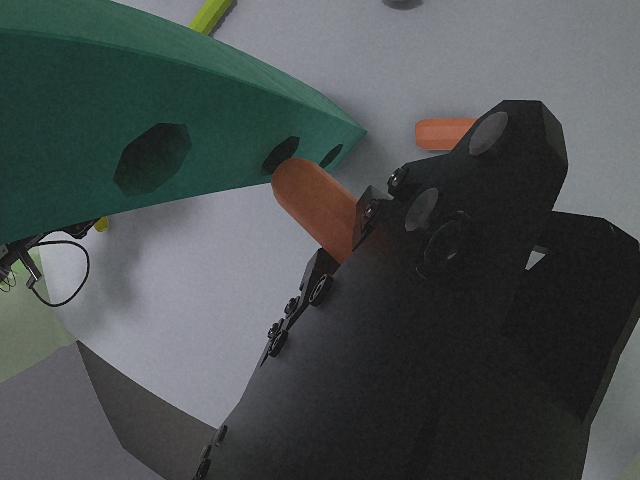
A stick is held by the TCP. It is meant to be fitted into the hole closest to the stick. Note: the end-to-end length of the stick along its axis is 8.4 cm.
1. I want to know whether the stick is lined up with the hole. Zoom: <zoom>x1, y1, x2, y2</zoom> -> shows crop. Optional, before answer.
<zoom>220, 110, 370, 260</zoom>
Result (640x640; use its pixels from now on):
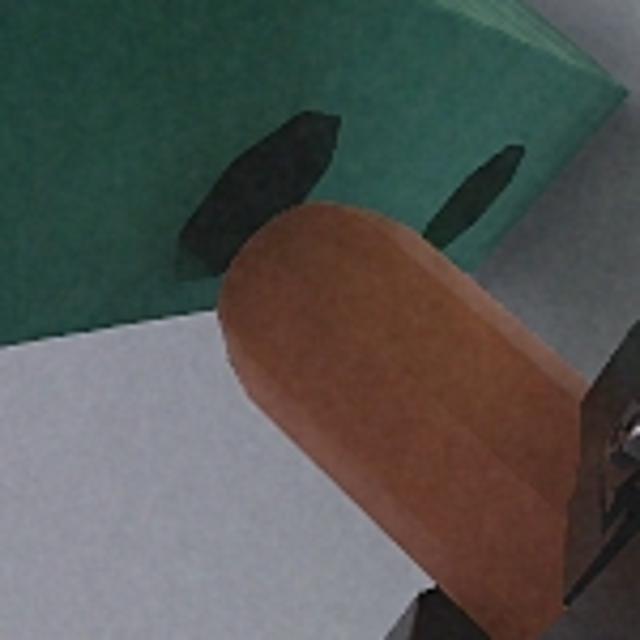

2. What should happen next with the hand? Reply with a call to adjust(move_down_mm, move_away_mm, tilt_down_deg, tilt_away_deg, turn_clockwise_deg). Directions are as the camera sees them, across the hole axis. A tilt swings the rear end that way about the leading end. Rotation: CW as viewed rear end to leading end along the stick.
adjust(-3.2, 3.8, 1, 11, 0)

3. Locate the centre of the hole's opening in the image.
(258, 198)

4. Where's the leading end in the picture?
(276, 264)

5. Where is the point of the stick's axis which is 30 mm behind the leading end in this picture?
(524, 492)

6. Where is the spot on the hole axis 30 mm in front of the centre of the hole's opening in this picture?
(496, 424)

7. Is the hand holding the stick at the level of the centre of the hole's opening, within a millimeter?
No

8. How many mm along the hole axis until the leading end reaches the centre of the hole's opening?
6.9 mm

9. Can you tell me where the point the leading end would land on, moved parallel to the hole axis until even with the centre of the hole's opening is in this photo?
(223, 213)
